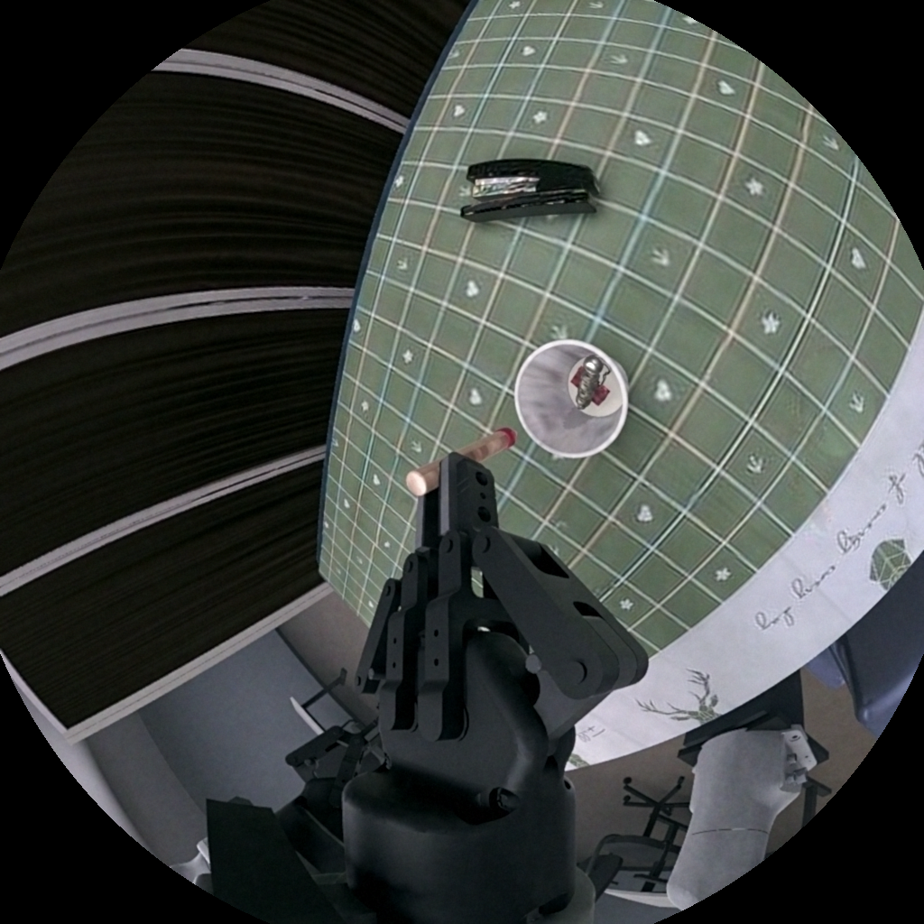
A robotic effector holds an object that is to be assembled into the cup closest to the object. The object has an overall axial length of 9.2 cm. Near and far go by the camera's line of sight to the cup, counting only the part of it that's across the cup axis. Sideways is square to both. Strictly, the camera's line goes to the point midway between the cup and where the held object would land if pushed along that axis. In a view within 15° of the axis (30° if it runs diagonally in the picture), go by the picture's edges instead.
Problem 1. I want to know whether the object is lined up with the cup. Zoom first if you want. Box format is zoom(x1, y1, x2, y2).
zoom(390, 270, 710, 590)
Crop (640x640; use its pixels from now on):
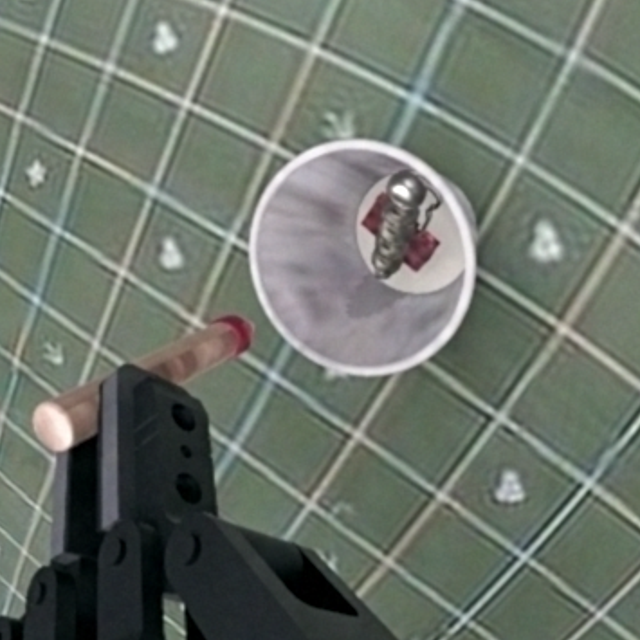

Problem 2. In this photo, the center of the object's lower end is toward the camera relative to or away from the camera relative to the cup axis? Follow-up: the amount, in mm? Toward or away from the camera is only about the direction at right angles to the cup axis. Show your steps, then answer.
Leading end at x=252, y=324, cup at x=355, y=260
Gap along the axis ≈ 17.2 mm
Pushed straight in, it lands at x=276, y=312
Its miss has a component of 94.2 px away from the camera
Scale that way ≈ 2.87 px/mm
Offset = 94.2 / 2.87 = 32.8 mm
=> Away, 32.8 mm

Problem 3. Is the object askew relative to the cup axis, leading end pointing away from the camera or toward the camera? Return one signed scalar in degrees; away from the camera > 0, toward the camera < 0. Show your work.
If it were straight, the object would be seen about 30° from end-on
It's seen about 29° from end-on
Its tail end leans 30 - 29 = 1° toward the camera, so its leading end points away from the camera
=> 1
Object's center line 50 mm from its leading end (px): x=163, y=370
